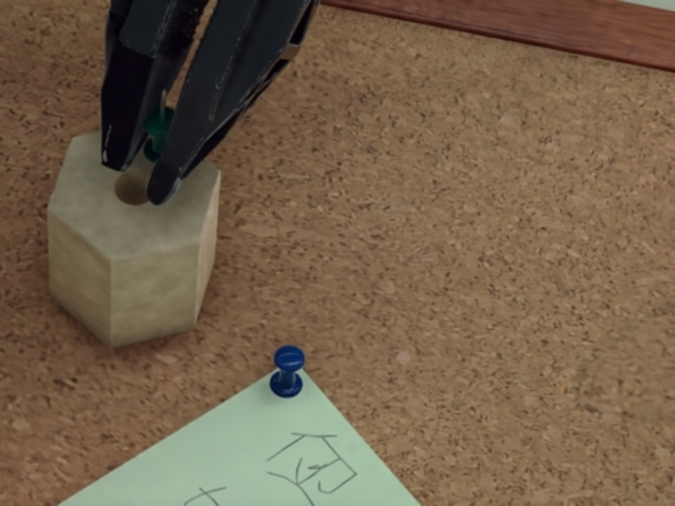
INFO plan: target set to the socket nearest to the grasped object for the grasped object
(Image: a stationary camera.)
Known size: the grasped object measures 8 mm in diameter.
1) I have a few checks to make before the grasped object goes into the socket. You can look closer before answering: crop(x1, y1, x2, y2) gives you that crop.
crop(60, 70, 260, 270)
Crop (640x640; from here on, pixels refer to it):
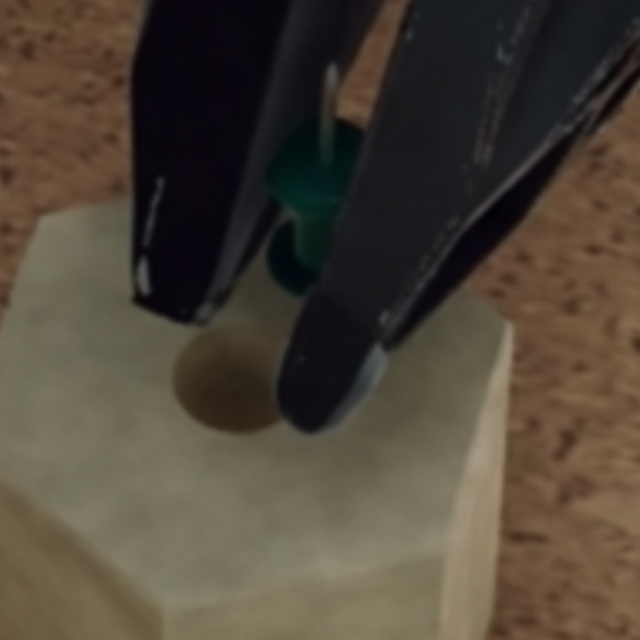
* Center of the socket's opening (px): (238, 378)
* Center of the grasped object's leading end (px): (316, 267)
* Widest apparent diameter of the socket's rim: 133 px
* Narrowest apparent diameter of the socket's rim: 108 px
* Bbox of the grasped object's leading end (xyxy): [265, 224, 367, 309]
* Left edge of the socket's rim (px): (171, 377)
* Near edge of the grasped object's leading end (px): (315, 309)
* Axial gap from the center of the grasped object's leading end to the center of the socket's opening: 8.2 mm
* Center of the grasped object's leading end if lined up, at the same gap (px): (239, 309)
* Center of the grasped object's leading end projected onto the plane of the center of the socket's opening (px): (314, 336)
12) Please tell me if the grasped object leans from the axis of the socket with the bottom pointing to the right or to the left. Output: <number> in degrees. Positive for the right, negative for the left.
-1.4
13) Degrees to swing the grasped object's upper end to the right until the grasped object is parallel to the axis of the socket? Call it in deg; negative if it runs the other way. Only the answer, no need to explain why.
-1.4
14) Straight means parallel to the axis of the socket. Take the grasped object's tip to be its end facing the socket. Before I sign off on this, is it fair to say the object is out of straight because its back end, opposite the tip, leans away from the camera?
No
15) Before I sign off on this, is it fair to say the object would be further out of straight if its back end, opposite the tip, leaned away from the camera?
No
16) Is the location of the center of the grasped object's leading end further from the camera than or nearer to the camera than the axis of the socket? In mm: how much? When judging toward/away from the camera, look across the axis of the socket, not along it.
Further, 3.8 mm
